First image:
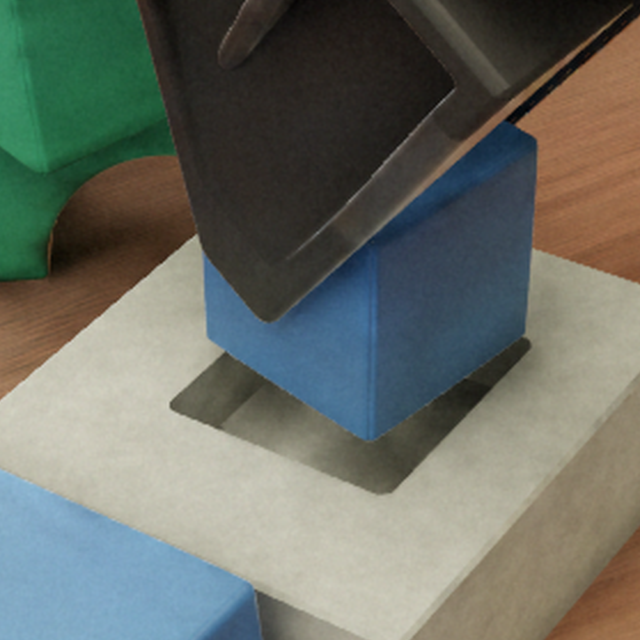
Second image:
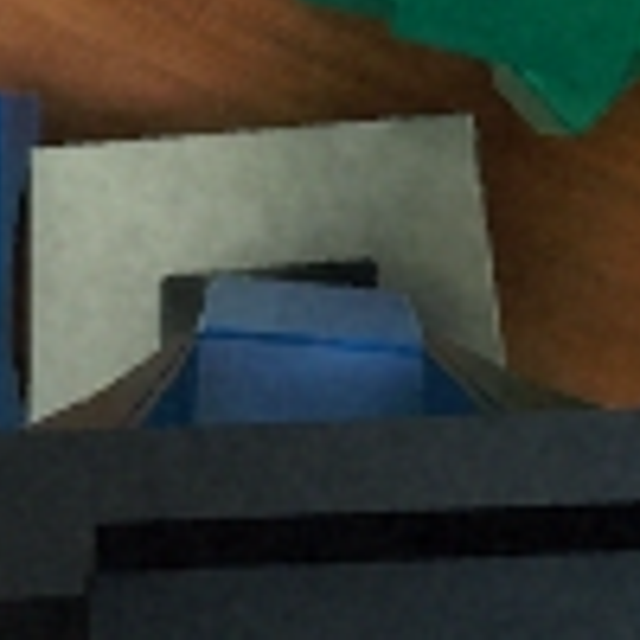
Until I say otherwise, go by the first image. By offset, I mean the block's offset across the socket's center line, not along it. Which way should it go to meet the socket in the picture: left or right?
Left
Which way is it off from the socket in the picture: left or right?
Right
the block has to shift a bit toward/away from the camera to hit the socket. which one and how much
toward, 3.3 mm
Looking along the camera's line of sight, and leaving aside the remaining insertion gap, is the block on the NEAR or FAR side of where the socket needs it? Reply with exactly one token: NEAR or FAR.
FAR
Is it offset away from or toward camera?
Away
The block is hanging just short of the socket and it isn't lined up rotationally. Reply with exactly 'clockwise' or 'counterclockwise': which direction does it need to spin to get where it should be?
counterclockwise
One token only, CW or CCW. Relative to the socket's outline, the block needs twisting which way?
CCW
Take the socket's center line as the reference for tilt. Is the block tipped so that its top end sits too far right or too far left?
right
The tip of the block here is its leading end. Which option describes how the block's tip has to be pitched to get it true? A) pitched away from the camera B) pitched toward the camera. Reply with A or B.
B
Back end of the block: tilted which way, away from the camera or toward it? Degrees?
Toward the camera, 2°
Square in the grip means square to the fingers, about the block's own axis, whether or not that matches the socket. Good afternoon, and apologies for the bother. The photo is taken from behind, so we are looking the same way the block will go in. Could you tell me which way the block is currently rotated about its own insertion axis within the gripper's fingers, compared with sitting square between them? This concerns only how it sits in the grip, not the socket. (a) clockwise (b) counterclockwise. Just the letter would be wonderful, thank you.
a
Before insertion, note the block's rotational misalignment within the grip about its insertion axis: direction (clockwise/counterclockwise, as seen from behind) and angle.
Clockwise, 6°
